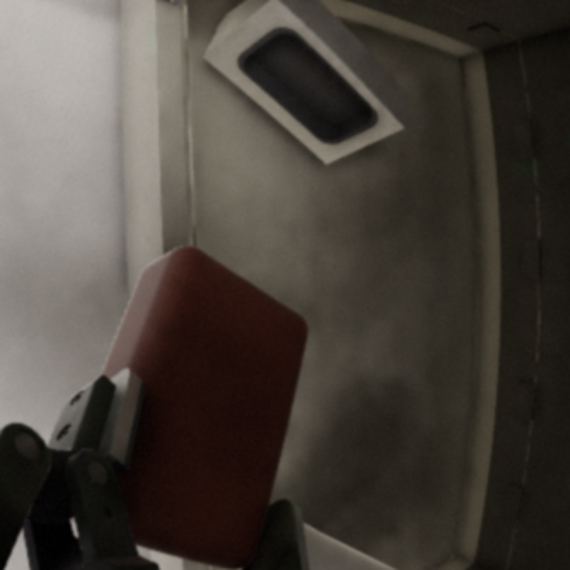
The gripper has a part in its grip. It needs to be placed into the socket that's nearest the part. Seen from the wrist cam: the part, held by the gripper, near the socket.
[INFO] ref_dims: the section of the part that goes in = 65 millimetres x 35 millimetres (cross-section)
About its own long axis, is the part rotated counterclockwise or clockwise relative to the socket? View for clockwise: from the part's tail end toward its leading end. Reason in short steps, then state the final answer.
Across its leading end, its midline runs from (169, 251) to (283, 322)
Matched to the socket, that would run from (170, 250) to (282, 323)
So it's rolled about 2° counterclockwise
=> counterclockwise
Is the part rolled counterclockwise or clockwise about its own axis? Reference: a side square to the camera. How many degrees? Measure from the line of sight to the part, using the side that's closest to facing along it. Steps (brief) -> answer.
Across its leading end, its midline runs from (169, 251) to (283, 322)
Square to the camera, that would run from (158, 268) to (302, 310)
So it's rolled about 30° clockwise
=> 30° clockwise
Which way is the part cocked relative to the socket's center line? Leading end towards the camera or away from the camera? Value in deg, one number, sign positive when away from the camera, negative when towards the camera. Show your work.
If it were straight, the part would be seen about 65° from end-on
It's seen about 62° from end-on
Its tail end leans 65 - 62 = 3° towards the camera, so its leading end points away from the camera
=> 3
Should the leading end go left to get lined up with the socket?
no
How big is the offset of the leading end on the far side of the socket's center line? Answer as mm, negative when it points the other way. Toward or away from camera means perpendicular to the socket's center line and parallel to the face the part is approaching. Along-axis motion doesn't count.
6.1
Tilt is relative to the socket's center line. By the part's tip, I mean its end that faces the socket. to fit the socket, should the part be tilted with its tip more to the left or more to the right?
right
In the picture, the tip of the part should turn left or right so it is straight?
right
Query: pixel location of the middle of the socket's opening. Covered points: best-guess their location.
(308, 90)
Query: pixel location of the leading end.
(230, 289)
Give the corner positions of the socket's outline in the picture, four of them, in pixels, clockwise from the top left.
(237, 64), (286, 26), (379, 118), (326, 144)
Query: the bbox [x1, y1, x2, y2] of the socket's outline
[237, 26, 379, 144]
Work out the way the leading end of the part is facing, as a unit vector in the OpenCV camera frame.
[0.27, -0.80, 0.54]
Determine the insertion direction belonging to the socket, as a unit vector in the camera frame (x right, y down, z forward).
[0.32, -0.81, 0.49]
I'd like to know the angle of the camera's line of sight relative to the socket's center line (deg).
41
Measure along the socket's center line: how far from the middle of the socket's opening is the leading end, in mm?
114.2 mm
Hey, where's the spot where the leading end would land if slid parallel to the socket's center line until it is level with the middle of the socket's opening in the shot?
(297, 95)
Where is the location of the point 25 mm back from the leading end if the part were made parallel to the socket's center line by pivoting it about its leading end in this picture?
(209, 347)
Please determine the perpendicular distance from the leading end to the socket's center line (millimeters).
7.5
